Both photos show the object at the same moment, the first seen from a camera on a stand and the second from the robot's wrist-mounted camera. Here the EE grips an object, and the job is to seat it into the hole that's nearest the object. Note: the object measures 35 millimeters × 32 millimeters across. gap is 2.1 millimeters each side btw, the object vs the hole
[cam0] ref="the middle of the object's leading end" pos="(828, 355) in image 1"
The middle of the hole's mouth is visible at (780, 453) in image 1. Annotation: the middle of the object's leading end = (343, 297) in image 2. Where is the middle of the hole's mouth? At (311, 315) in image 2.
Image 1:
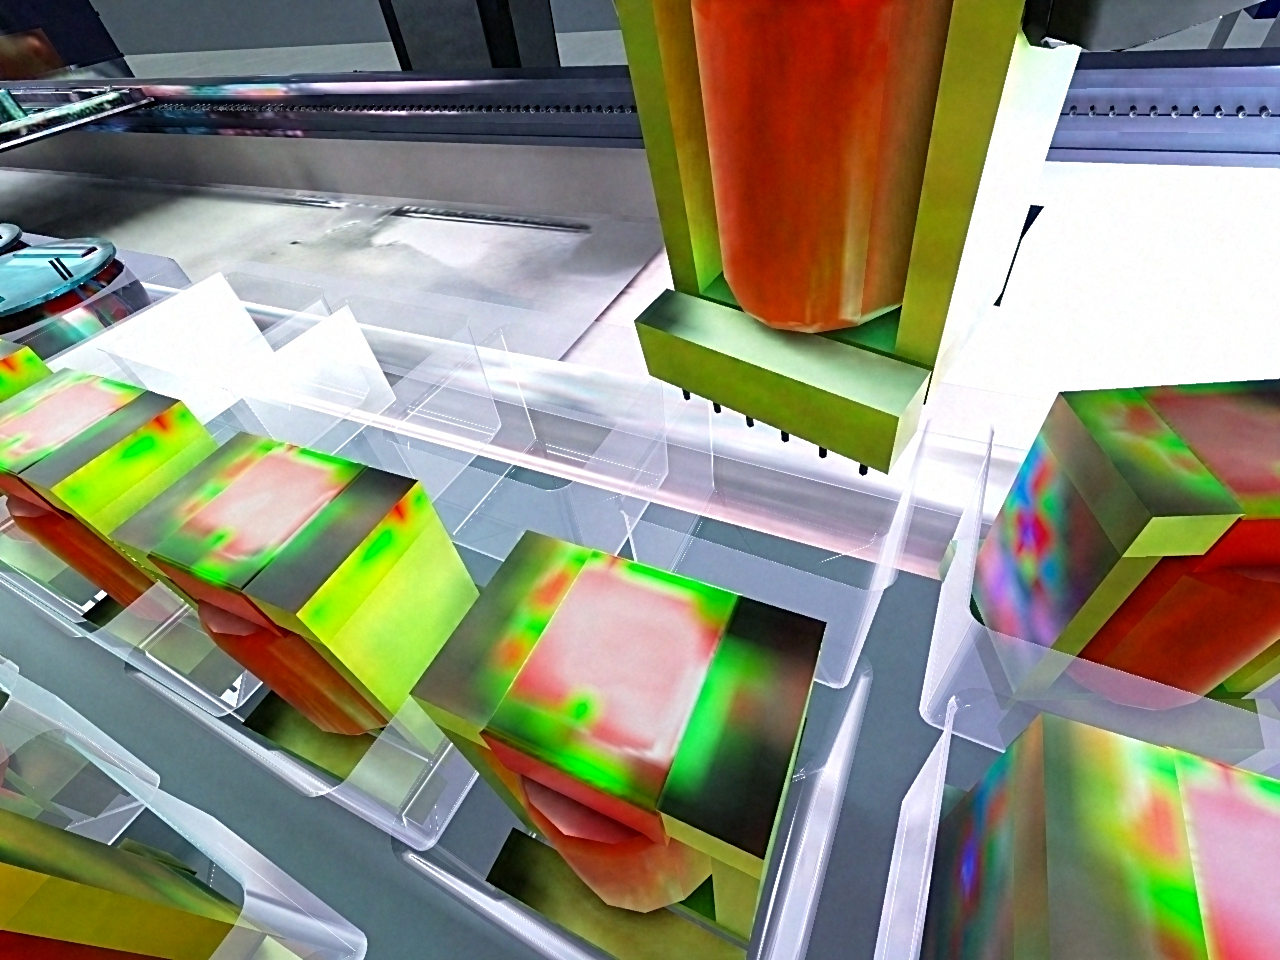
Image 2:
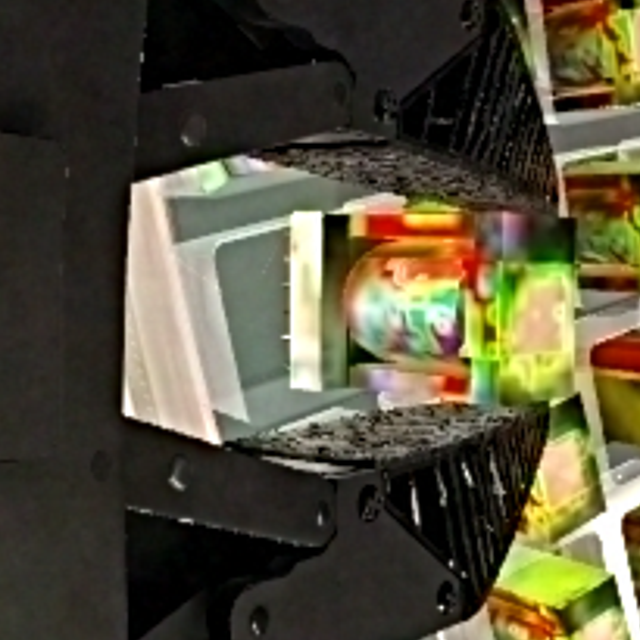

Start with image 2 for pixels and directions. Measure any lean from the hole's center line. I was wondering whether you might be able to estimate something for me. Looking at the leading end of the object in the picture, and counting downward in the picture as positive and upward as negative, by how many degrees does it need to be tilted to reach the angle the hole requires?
-2°

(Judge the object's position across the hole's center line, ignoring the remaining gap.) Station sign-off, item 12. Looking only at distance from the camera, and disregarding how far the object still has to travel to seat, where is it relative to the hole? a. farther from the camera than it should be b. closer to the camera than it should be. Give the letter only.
b

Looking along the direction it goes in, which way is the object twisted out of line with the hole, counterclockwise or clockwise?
It's twisted 14° clockwise out of line.

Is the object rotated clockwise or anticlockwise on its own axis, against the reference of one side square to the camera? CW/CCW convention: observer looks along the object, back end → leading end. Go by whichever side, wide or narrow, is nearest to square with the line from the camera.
Anticlockwise

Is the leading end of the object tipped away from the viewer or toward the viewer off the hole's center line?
Toward

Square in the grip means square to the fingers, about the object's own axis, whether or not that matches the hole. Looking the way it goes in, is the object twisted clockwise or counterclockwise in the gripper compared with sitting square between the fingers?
It's twisted counterclockwise in the gripper.
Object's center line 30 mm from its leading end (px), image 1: (840, 117)
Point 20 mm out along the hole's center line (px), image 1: (789, 344)
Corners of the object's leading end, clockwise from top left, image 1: (801, 266), (978, 311), (865, 477), (683, 399)
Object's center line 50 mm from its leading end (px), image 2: (530, 307)
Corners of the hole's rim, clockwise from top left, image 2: (210, 243), (372, 202), (404, 378), (251, 435)
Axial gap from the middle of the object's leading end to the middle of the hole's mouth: 18.3 mm
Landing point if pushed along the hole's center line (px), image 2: (301, 293)
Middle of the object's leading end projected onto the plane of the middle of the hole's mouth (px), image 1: (814, 455)
